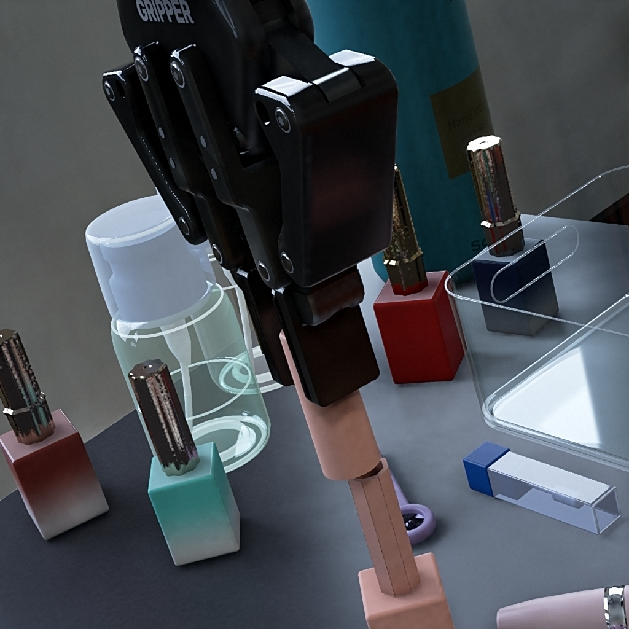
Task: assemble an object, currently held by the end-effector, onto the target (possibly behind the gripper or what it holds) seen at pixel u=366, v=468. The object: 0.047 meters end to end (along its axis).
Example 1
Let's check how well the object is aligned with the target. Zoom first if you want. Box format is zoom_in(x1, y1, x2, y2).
zoom_in(280, 360, 440, 520)
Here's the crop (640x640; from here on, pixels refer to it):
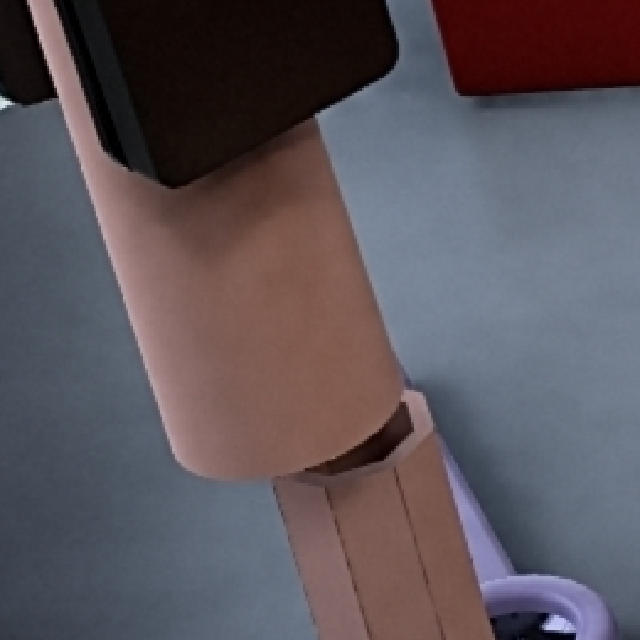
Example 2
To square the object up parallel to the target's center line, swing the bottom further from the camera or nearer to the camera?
Further
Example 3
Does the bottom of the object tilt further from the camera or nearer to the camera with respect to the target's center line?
Nearer
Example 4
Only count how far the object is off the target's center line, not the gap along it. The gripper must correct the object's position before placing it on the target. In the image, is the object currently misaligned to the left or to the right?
To the left
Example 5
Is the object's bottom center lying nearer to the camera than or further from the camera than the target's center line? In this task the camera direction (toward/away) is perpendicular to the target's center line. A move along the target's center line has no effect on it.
Nearer
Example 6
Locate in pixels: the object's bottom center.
(287, 414)
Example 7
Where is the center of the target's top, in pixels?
(346, 434)
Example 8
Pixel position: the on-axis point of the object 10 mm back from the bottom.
(250, 300)
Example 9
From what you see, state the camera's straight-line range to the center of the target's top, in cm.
41.9 cm
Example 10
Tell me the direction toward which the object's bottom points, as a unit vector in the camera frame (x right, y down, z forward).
[0.28, 0.89, 0.37]
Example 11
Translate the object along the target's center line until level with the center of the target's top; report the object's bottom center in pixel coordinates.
(302, 463)
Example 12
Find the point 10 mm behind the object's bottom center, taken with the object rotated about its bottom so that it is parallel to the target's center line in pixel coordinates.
(254, 303)
